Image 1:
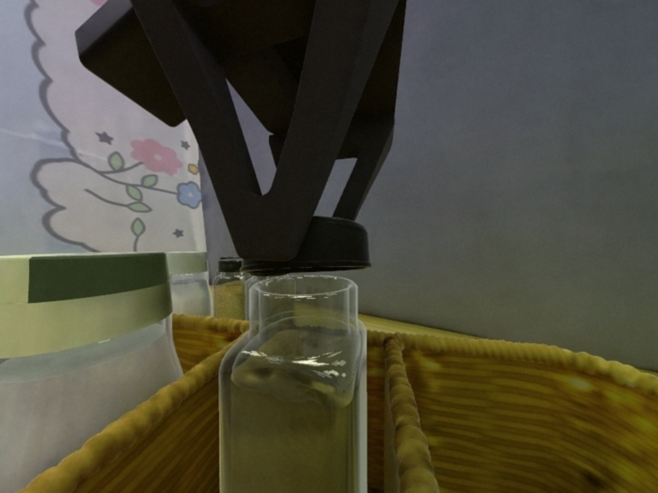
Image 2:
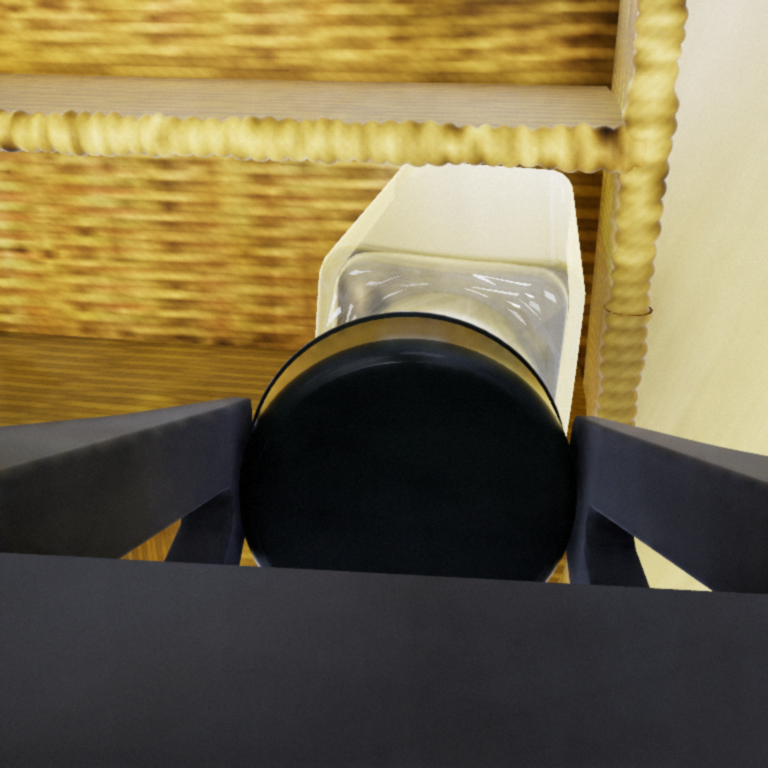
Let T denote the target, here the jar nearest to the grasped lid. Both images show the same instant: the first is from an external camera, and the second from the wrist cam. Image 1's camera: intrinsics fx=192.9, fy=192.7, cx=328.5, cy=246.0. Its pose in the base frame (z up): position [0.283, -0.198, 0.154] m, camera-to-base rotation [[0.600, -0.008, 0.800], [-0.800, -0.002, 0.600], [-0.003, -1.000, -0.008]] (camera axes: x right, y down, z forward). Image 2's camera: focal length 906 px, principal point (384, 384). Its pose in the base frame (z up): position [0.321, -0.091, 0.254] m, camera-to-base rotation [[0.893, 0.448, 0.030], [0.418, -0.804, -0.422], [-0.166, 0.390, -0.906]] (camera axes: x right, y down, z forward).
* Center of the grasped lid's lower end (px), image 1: (308, 270)
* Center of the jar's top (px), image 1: (305, 282)
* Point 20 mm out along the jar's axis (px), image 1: (305, 227)
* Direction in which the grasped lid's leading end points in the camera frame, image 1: [0.04, 0.99, -0.16]
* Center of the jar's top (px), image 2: (425, 437)
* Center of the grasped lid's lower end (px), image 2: (406, 463)
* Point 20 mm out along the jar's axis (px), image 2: (405, 510)
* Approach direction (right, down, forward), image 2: [0.17, -0.39, 0.91]
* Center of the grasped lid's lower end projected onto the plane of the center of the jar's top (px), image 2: (411, 447)
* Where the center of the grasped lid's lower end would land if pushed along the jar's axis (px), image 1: (308, 284)

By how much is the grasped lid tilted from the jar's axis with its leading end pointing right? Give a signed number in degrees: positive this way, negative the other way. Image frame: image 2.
-8

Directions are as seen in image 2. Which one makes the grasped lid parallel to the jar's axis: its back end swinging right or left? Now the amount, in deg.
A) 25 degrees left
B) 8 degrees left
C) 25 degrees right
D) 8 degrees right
B

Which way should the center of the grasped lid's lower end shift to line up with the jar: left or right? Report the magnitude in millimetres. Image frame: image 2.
Right, 1.6 mm

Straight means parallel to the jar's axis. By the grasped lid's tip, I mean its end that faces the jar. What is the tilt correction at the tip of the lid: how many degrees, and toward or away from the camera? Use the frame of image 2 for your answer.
6° toward the camera

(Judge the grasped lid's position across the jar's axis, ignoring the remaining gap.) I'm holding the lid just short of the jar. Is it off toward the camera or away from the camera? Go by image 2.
It's off away from the camera.
